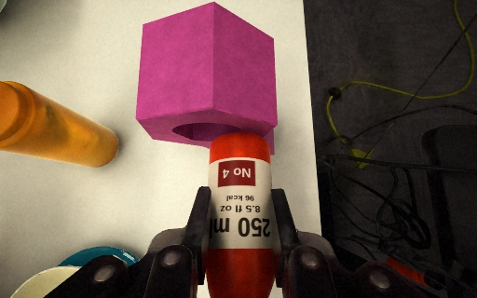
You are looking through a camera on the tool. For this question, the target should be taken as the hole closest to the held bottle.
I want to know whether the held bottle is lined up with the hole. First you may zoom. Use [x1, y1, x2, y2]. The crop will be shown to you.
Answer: [80, 48, 330, 298]
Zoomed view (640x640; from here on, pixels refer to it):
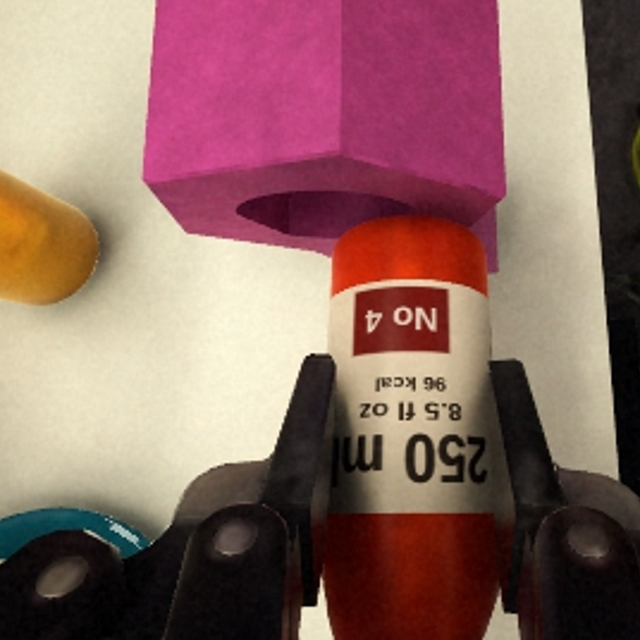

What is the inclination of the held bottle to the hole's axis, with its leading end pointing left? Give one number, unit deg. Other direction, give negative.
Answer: -1

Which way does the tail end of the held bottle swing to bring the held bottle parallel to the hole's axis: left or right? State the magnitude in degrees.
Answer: Right, 1°

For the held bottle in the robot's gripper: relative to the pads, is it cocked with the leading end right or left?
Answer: Left

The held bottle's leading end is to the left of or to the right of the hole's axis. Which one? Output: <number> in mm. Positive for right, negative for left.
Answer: 17

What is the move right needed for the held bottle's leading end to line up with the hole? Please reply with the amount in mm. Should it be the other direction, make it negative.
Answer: -17

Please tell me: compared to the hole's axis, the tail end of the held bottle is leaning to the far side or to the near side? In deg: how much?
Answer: Near side, 12°

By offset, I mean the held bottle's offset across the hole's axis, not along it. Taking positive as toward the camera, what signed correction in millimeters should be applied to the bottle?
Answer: +5 mm

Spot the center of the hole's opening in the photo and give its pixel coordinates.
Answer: (328, 217)

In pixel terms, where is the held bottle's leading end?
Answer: (408, 243)

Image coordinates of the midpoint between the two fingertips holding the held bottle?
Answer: (410, 394)

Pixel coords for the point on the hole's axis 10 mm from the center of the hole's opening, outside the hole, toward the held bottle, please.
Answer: (328, 265)

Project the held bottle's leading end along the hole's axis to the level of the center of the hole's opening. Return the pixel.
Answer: (408, 224)

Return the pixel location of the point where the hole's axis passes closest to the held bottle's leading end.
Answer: (328, 237)
